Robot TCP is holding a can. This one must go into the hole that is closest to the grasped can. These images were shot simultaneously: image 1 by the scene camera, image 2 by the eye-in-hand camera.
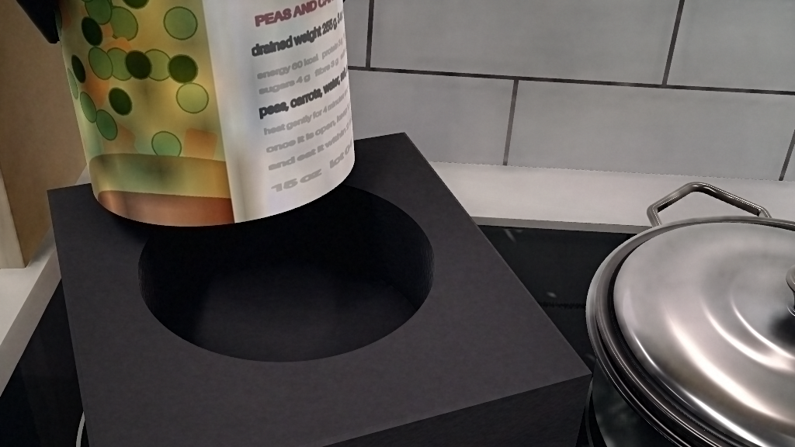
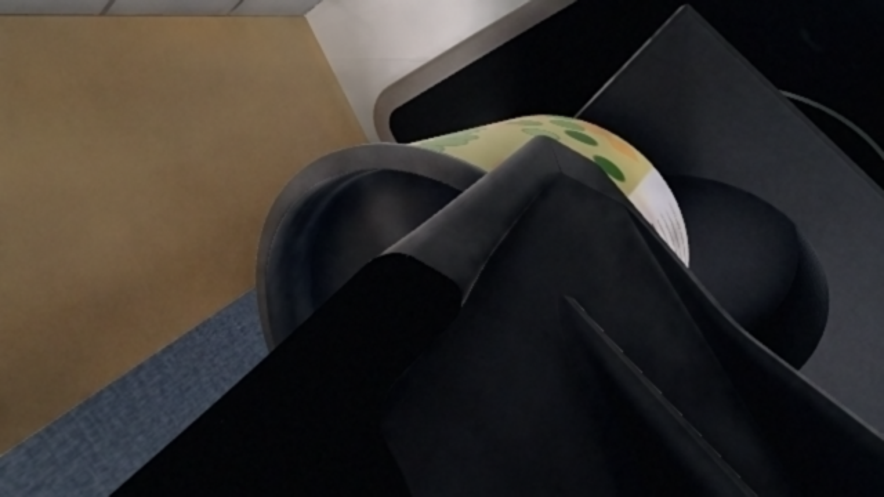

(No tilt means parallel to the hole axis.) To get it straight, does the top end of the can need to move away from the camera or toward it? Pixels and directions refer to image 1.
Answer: Toward
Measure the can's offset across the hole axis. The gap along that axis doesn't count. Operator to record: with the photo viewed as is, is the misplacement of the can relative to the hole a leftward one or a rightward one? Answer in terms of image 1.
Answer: Leftward
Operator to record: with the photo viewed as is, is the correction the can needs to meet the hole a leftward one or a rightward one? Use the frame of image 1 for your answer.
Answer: Rightward
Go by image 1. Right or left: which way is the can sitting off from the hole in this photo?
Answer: left
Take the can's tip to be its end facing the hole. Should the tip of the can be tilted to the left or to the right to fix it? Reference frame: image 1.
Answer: The tip should be tilted to the left.
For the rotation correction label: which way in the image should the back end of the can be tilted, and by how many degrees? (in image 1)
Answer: Right, 4°
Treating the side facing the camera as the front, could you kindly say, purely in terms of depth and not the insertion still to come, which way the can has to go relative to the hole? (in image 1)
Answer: Toward the front
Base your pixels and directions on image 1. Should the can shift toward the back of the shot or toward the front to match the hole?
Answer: Toward the front
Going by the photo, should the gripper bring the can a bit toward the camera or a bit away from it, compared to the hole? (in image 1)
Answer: A bit toward the camera, 28 mm.
